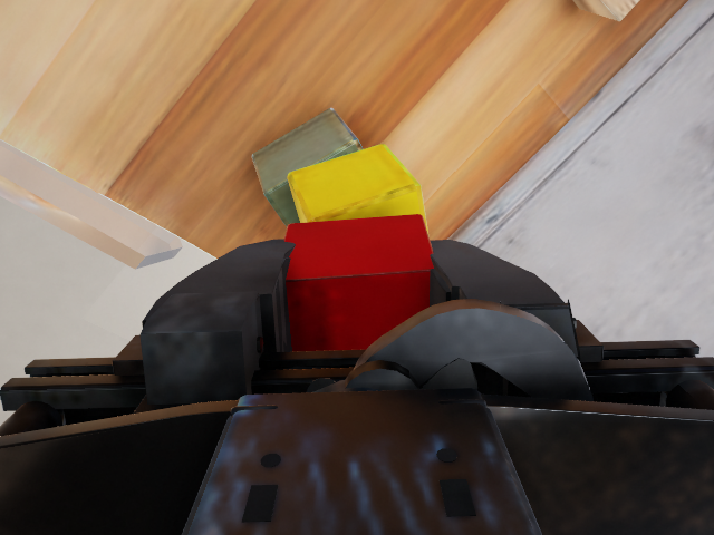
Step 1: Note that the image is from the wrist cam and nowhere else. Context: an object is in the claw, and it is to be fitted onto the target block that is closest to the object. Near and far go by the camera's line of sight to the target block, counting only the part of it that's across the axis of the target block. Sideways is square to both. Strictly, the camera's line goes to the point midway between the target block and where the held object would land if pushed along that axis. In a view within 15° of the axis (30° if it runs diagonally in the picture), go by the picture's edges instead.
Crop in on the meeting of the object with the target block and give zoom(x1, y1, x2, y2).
zoom(210, 110, 540, 440)
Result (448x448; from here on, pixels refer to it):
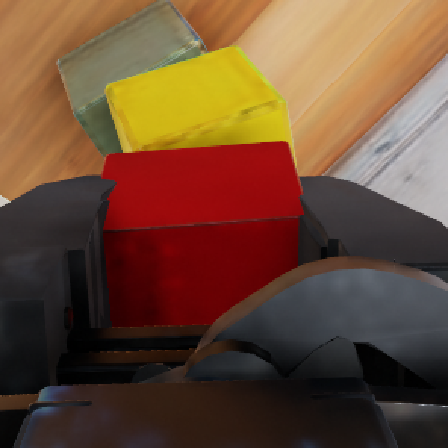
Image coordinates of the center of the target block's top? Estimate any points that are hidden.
(226, 191)
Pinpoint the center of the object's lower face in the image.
(203, 224)
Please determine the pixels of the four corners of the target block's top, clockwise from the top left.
(132, 149), (289, 99), (308, 229), (168, 276)
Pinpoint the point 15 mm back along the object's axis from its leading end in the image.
(203, 267)
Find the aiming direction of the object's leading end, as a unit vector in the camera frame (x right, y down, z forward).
[0.00, -0.42, 0.91]
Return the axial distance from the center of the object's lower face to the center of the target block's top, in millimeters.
13.3 mm
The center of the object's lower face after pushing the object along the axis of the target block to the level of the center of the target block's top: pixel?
(182, 185)
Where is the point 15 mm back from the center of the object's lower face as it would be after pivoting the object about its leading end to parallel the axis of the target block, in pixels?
(230, 276)
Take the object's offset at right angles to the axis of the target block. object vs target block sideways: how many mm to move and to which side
6.4 mm, right
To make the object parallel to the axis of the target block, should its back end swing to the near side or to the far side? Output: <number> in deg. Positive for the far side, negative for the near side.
+14
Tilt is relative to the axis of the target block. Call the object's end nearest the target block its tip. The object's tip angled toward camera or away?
away
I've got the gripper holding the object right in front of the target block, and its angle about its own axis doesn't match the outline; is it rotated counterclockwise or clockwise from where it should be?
It's rotated 8° clockwise from where it should be.
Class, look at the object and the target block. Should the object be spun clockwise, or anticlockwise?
anticlockwise
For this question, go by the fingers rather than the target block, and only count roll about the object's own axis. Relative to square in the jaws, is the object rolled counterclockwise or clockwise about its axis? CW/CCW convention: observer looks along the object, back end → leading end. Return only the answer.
counterclockwise
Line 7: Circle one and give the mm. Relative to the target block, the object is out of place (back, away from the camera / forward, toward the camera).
Forward, toward the camera, 5.9 mm
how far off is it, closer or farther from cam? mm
closer, 5.9 mm
